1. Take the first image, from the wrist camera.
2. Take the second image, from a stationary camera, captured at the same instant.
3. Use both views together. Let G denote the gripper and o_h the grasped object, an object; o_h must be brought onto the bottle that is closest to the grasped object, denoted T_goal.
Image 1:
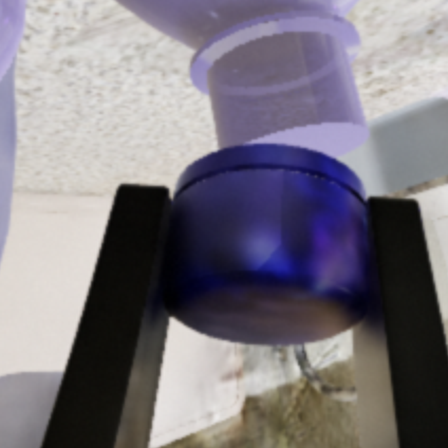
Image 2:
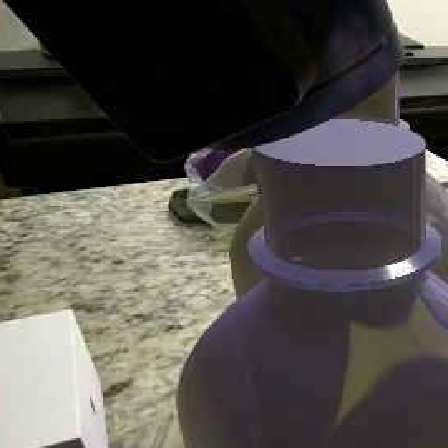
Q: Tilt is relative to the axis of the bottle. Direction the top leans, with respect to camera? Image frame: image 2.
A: Toward the camera.
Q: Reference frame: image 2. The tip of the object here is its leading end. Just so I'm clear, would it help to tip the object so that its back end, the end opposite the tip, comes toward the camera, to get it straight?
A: No
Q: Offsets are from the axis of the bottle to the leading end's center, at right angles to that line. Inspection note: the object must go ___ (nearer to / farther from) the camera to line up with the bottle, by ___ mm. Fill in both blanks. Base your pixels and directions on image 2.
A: Farther from, 4.8 mm
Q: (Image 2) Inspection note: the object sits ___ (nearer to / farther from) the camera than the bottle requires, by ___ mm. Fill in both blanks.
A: Nearer to, 4.8 mm
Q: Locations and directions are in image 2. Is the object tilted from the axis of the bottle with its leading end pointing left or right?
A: right
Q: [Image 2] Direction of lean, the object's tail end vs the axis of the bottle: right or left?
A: left
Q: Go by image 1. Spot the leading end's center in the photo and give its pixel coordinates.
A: [270, 200]
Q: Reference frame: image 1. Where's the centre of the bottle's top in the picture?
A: [296, 151]
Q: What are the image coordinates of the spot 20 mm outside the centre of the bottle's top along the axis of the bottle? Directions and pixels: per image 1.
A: [321, 268]
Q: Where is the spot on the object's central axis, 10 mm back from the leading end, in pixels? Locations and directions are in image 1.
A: [267, 258]
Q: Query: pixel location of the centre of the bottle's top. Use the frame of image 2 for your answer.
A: [341, 139]
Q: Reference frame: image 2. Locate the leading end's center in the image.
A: [301, 89]
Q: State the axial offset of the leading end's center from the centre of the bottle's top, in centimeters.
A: 0.81
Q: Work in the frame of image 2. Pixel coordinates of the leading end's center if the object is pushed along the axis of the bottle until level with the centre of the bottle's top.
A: [308, 148]
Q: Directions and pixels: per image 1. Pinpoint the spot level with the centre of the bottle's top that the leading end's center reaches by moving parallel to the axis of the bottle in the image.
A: [261, 153]
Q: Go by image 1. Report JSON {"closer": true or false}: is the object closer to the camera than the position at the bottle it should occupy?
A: {"closer": true}
